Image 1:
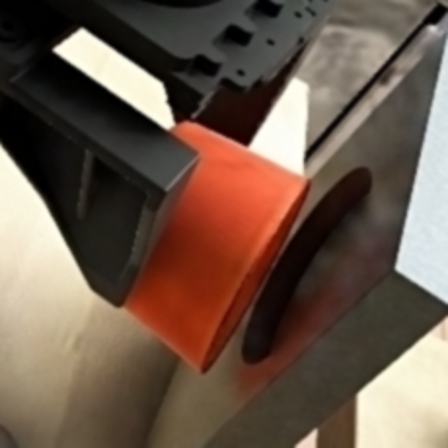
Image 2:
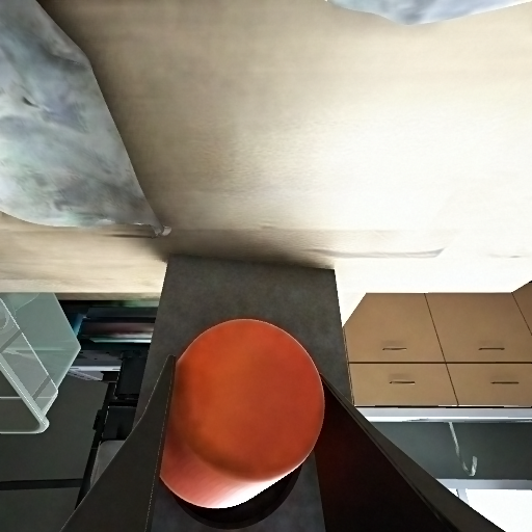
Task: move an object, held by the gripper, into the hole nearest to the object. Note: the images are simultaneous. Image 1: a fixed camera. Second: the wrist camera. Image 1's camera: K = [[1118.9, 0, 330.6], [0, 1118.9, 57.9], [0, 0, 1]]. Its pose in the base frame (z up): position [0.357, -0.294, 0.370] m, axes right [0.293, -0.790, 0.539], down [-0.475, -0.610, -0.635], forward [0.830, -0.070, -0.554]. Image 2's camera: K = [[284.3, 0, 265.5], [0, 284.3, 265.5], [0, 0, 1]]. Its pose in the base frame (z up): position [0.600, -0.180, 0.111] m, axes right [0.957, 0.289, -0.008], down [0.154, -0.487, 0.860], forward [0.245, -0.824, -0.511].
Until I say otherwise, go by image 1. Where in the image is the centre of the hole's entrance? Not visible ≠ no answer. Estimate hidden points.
(305, 262)
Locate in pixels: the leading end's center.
(258, 276)
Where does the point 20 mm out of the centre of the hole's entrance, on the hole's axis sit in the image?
(256, 231)
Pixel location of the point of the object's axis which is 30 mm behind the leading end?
(181, 232)
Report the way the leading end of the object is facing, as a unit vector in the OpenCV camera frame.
[0.88, 0.47, -0.10]
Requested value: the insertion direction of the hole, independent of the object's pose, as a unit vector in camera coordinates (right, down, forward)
[0.82, 0.55, 0.16]
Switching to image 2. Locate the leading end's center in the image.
(223, 415)
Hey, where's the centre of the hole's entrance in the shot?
(236, 434)
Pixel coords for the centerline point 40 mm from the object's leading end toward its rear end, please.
(245, 386)
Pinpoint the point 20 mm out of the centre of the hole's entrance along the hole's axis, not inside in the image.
(240, 434)
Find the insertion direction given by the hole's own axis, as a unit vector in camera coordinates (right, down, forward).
[-0.18, 0.50, 0.85]
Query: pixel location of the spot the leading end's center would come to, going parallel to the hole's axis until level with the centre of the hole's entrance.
(222, 416)
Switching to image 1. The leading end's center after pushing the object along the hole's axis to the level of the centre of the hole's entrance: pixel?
(286, 293)
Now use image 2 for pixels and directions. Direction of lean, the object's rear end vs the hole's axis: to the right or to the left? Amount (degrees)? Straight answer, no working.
right, 9.3°
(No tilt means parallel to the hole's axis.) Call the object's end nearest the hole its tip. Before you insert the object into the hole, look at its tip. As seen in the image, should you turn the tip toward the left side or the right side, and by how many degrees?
The right side, 9.3 degrees
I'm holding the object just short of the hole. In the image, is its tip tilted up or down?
Down
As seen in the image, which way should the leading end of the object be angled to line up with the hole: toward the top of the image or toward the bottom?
top
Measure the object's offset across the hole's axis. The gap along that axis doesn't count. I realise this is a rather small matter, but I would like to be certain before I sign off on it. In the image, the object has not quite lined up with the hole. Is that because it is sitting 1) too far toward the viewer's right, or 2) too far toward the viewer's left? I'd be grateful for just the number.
2
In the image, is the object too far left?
Yes
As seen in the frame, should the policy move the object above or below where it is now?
Below
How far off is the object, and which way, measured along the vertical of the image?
8.4 mm toward the top
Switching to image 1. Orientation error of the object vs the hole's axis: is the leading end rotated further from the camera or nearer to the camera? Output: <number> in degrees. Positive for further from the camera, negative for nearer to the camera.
-16.0
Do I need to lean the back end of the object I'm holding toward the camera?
Yes.
